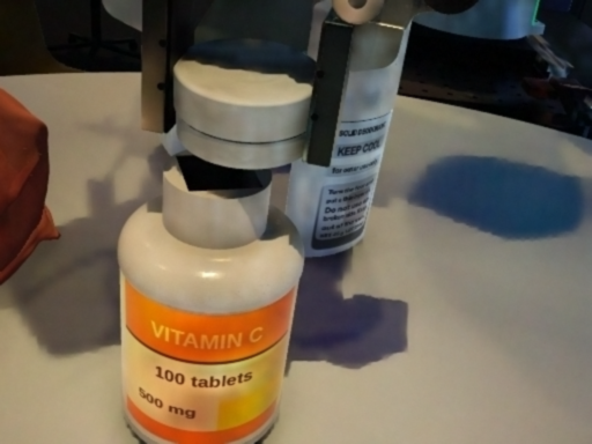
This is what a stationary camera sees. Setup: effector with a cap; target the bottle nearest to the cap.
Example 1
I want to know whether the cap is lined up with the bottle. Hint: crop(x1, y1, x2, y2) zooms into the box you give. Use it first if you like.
crop(120, 0, 370, 250)
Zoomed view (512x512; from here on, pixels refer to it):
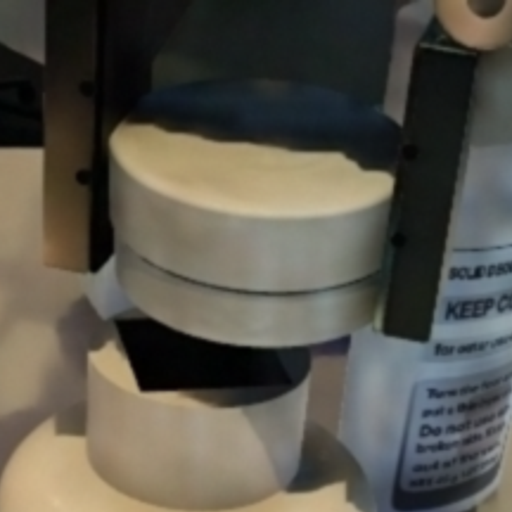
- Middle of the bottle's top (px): (201, 351)
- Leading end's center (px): (257, 268)
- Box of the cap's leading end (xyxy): [114, 201, 396, 347]
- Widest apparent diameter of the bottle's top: 225 px
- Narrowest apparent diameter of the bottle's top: 106 px
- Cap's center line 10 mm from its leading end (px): (261, 202)
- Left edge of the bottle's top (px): (87, 340)
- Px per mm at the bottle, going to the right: 7.2
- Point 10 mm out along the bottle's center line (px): (205, 286)
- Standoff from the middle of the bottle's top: 13 mm
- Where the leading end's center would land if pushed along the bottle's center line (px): (249, 351)
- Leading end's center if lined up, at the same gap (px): (207, 267)
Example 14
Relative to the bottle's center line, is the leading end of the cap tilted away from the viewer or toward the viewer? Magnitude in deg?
Away, 6°
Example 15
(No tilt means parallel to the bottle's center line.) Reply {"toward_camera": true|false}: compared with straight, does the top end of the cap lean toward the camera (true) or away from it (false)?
{"toward_camera": true}
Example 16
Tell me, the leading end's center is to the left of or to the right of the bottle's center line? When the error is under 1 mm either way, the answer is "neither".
Right
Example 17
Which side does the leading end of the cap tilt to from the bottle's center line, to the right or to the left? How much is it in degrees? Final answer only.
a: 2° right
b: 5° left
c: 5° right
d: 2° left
a
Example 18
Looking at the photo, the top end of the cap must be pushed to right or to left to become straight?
right
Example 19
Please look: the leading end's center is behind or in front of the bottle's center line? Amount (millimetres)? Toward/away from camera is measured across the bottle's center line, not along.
Behind, 1 mm
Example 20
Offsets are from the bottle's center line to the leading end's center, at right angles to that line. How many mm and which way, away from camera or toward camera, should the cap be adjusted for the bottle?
1 mm toward the camera.
